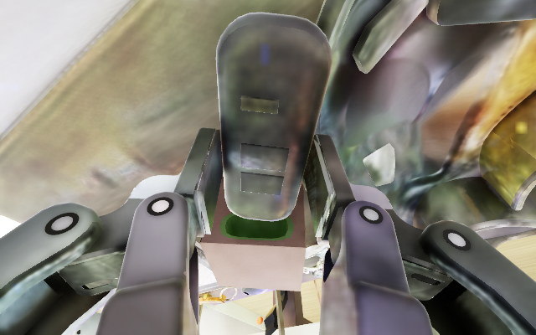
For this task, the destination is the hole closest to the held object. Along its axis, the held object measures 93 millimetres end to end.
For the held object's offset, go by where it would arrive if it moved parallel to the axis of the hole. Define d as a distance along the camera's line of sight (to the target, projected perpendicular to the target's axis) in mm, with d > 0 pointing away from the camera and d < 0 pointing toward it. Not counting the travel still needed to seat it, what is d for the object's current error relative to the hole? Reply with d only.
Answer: -3
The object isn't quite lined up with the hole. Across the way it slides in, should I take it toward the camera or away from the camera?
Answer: away
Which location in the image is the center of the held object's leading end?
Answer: [259, 214]
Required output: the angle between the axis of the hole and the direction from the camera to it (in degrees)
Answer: 34°
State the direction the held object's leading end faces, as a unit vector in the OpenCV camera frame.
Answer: [-0.08, 0.72, 0.69]
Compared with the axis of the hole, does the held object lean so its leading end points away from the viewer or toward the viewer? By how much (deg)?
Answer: away, 2°
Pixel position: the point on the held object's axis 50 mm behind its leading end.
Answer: [265, 141]
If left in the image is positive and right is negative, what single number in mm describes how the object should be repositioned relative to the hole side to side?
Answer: +2 mm
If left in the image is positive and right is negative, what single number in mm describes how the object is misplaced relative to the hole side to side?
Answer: -2 mm
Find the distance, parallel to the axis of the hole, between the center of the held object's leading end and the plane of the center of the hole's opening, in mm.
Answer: 15 mm
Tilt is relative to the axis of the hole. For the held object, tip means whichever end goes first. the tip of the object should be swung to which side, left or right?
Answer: right
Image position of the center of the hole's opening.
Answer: [256, 226]
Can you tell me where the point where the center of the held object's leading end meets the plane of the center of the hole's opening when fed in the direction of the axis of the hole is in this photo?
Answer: [260, 229]
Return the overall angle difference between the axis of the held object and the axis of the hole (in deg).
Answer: 7°
